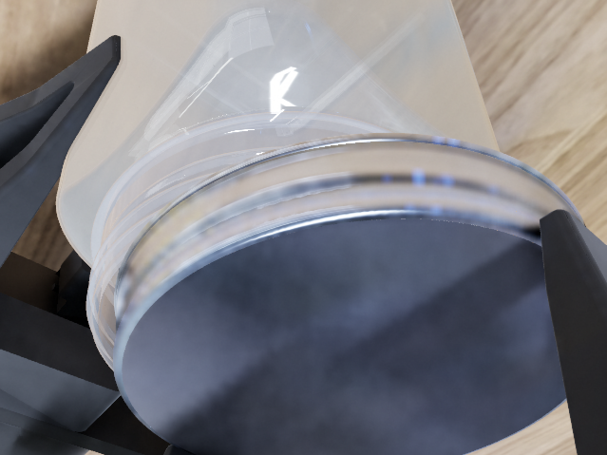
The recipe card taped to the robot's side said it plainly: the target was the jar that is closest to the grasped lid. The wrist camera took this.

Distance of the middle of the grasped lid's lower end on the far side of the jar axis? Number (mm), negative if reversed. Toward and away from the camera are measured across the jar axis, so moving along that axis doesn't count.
-12.8

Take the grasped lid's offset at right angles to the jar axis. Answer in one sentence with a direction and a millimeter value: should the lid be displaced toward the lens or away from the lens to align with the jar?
It should be displaced 12.8 mm away from the lens.
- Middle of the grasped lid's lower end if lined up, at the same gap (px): (285, 350)
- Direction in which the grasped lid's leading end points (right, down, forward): [-0.03, -0.78, 0.63]
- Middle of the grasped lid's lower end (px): (347, 307)
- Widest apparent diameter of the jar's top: 392 px
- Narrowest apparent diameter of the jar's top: 227 px
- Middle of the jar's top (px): (284, 335)

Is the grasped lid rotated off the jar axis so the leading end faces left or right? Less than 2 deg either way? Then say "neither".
neither

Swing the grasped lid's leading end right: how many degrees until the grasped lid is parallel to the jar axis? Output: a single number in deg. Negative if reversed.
1.3

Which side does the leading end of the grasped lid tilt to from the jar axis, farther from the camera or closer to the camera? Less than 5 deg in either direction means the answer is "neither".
neither

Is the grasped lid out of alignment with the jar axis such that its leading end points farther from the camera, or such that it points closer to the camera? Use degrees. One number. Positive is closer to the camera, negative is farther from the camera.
1.0
